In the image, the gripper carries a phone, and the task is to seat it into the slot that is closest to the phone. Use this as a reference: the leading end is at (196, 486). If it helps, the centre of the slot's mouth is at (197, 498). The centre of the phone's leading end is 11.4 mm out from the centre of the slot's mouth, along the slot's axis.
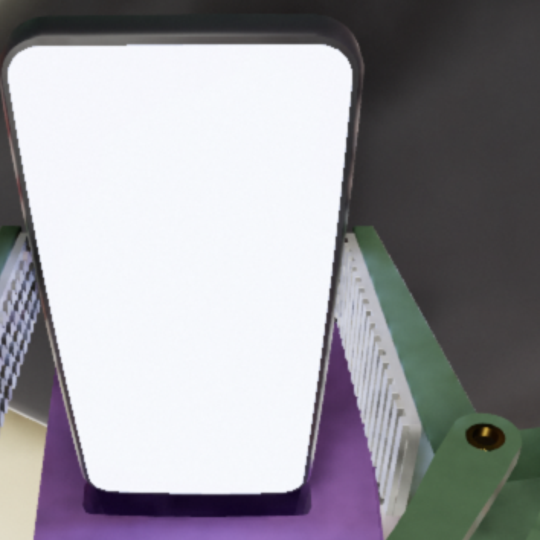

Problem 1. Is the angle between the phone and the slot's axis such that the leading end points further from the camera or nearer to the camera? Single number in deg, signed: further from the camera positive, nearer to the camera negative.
-8
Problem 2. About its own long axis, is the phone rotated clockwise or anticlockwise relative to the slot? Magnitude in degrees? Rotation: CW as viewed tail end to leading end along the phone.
0°
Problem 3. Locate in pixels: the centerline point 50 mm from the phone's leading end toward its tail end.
(192, 396)
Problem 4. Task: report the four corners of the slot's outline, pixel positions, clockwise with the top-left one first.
(85, 476), (309, 477), (312, 514), (82, 513)
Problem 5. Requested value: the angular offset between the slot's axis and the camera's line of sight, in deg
21°
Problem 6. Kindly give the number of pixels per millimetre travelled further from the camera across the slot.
2.7
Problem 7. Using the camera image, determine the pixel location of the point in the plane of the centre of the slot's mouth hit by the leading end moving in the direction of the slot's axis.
(197, 498)
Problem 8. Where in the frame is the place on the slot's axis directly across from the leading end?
(196, 485)
